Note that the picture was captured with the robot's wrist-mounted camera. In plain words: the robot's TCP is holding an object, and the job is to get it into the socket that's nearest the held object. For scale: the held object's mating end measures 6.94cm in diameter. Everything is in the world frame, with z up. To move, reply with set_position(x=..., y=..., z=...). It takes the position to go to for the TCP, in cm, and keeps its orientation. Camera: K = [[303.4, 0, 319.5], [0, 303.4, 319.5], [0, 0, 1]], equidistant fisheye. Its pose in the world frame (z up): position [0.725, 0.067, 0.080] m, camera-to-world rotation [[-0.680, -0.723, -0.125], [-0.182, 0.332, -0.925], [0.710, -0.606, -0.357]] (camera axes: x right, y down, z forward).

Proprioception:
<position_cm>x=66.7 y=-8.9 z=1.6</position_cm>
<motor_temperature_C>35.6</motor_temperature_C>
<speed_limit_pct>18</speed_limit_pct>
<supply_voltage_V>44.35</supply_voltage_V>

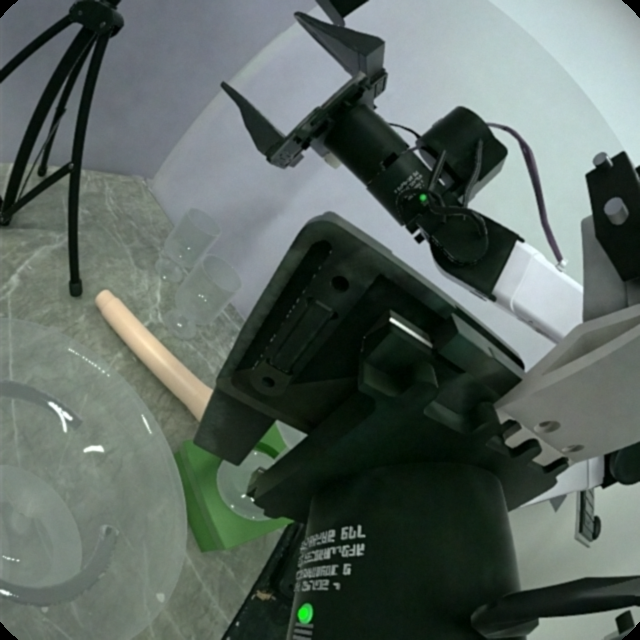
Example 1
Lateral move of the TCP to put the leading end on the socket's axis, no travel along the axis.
set_position(x=66.9, y=-10.1, z=1.9)
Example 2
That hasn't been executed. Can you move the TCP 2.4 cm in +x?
set_position(x=69.1, y=-8.9, z=1.6)
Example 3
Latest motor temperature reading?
35.6 C
